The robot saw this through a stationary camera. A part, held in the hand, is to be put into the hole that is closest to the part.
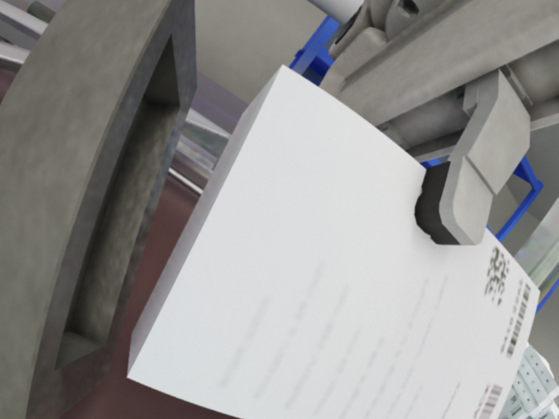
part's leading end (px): (198, 213)
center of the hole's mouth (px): (129, 202)
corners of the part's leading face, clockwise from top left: (282, 64), (126, 377), (131, 332), (242, 113)
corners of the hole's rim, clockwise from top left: (171, 32), (180, 107), (105, 344), (53, 371)
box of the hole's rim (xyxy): [53, 32, 180, 371]
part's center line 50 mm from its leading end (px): (347, 290)
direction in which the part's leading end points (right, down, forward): [-0.88, -0.46, -0.12]
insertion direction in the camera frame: [-0.96, -0.26, 0.06]
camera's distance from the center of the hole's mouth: 8.3 cm
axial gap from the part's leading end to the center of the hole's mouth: 18 mm
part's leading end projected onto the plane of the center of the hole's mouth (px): (133, 196)
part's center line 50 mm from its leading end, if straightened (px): (376, 260)
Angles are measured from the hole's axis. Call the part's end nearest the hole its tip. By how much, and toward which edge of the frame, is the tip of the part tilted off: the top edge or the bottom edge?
13° toward the top edge
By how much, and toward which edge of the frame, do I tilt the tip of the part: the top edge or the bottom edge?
13° toward the bottom edge
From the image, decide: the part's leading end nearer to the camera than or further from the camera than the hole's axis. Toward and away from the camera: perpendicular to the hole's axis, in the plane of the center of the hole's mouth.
further
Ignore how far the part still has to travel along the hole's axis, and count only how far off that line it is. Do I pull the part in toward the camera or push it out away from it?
Pull it in toward the camera, 2 mm.
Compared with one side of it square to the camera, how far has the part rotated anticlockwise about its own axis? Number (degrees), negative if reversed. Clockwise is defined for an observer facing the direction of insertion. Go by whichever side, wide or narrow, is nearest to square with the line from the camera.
-9
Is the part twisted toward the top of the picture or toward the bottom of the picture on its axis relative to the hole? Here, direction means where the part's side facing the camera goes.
down
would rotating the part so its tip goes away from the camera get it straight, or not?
yes
